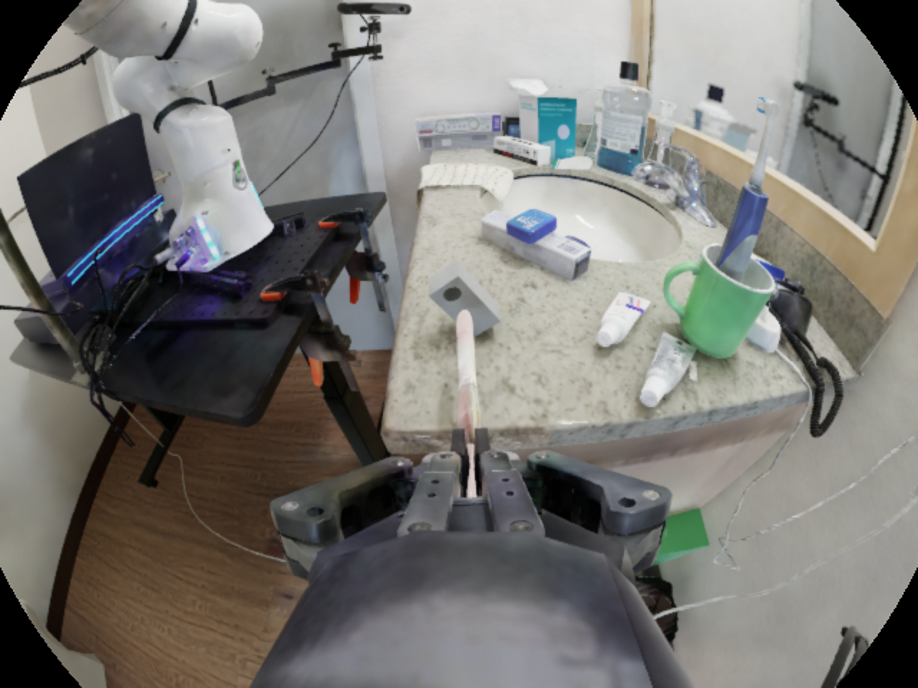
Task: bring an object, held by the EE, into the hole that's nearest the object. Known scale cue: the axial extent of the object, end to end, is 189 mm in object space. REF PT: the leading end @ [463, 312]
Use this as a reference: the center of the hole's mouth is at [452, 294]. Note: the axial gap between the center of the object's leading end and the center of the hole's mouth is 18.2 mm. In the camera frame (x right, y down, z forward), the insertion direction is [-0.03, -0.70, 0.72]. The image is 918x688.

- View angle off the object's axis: 37°
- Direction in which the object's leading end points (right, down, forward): [-0.02, -0.67, 0.75]
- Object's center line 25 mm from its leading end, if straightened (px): [465, 335]
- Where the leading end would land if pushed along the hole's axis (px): [463, 298]
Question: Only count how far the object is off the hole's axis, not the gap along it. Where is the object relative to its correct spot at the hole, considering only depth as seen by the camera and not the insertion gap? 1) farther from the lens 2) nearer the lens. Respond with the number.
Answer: 1
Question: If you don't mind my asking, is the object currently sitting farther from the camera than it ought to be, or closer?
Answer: farther
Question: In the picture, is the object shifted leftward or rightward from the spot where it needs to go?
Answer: It's shifted rightward.
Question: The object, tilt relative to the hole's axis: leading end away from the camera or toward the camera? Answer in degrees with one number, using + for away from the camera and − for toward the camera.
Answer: 2
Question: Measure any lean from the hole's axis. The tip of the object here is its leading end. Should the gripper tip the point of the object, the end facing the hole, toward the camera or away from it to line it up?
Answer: Toward the camera
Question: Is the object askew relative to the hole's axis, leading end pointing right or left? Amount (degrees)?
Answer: 1° right
